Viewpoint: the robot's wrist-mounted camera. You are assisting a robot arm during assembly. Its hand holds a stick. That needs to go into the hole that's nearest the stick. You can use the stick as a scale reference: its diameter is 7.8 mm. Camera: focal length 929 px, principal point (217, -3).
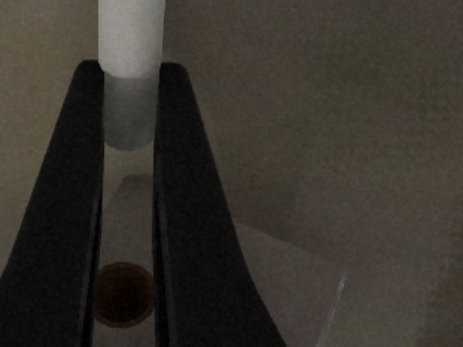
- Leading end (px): (127, 130)
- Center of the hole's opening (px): (121, 294)
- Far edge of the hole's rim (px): (121, 266)
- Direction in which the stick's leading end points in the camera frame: [-0.08, 0.72, 0.69]
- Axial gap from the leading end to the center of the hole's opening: 38.5 mm
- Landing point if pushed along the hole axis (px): (126, 276)
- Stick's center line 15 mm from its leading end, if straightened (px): (128, 56)
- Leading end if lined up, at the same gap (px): (122, 149)
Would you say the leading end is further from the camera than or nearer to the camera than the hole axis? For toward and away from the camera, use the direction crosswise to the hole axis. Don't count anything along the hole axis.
Further
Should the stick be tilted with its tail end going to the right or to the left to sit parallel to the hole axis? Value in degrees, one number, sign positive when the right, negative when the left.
-1
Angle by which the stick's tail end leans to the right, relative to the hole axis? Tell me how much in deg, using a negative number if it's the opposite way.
1
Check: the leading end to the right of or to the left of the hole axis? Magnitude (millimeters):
0.7 mm right
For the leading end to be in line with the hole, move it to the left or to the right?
Left
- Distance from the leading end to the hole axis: 3.3 mm
